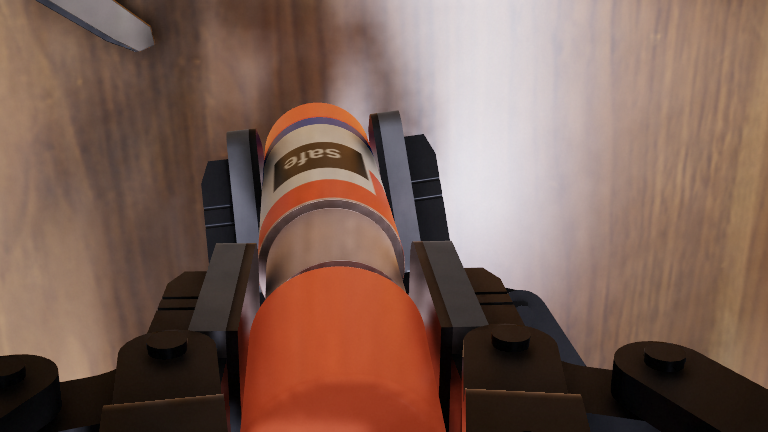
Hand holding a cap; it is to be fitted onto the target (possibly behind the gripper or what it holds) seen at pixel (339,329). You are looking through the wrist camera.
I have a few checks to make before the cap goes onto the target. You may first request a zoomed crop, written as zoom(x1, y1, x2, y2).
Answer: zoom(170, 112, 490, 432)
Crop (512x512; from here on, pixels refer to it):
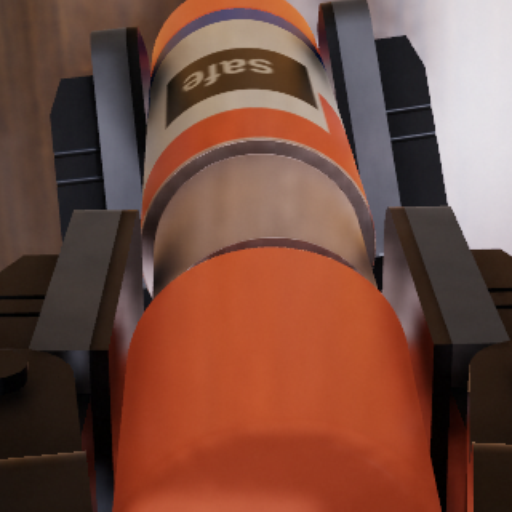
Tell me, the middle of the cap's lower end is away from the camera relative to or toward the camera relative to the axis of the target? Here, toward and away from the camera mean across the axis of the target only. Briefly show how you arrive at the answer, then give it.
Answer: Leading end at (268, 371), target at (270, 347)
Gap along the axis ≈ 6.3 mm
Pushed straight on, it lands at (265, 341)
Its miss has a component of 7.2 px toward the camera
Scale that way ≈ 8.94 px/mm
Offset = 7.2 / 8.94 = 0.8 mm
Answer: toward
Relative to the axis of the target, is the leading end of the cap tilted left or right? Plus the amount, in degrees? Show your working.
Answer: Leading end at (268, 371)
20 mm back along its center line: (275, 501)
If it were straight, that would be at (282, 487)
The difference has a component of 8.2 px left
At about 12.06 px/mm, that's 8.2 / 12.06 = 0.7 mm
Its tail end leans asin(0.7 / 20) = 2° that way, so its leading end points right
Answer: right, 2°
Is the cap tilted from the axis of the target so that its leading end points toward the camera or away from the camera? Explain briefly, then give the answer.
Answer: Leading end at (268, 371)
20 mm back along its center line: (275, 501)
If it were straight, that would be at (282, 487)
The difference has a component of 13.3 px away from the camera
At about 10.28 px/mm, that's 13.3 / 10.28 = 1.3 mm
Its tail end leans asin(1.3 / 20) = 4° that way, so its leading end points toward the camera
Answer: toward
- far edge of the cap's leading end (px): (283, 486)
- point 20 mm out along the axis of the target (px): (283, 454)
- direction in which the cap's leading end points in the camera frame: [-0.07, -0.42, 0.91]
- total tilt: 4°
